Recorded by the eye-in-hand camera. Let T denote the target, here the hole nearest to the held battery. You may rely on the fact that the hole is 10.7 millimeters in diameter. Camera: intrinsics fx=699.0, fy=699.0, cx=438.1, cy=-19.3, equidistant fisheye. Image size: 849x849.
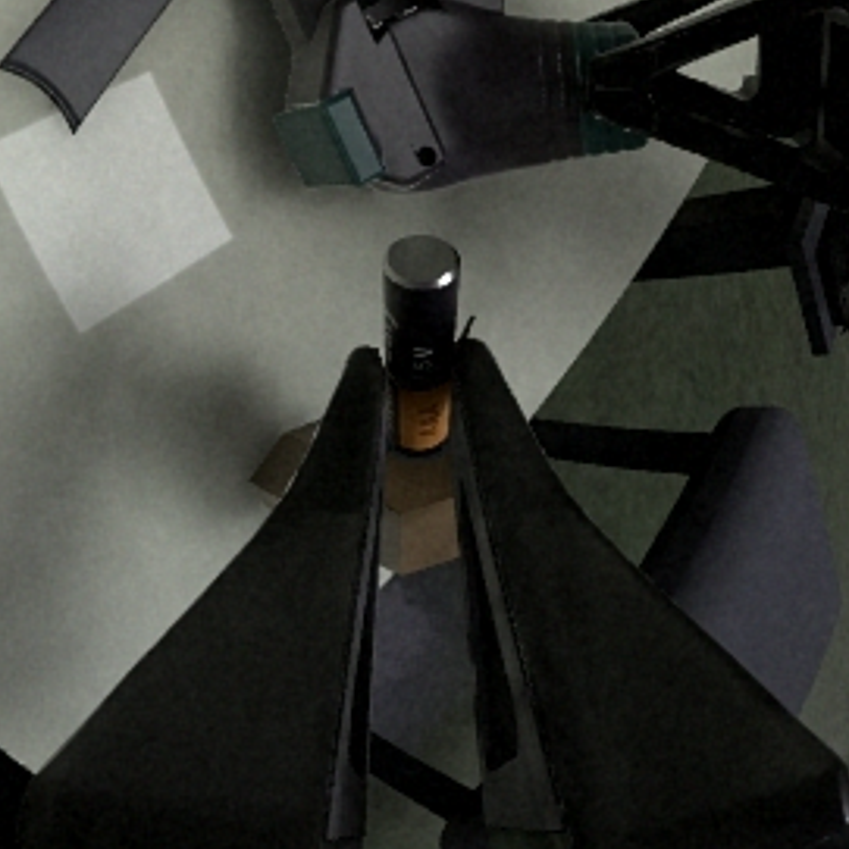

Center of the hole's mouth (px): (417, 431)
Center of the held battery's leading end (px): (417, 435)
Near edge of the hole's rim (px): (416, 457)
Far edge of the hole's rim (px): (418, 407)
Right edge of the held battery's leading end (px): (446, 436)
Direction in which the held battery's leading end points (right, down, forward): [-0.03, 0.93, 0.37]
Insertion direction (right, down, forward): [-0.04, 0.93, 0.37]
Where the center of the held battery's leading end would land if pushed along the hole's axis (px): (417, 439)
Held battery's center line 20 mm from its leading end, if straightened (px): (420, 369)
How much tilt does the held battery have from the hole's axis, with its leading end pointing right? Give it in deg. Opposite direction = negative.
1
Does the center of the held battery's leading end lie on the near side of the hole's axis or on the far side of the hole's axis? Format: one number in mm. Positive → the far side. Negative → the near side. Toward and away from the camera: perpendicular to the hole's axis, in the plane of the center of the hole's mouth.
-1.6
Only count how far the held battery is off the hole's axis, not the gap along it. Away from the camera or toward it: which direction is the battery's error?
Toward the camera.
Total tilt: 1°
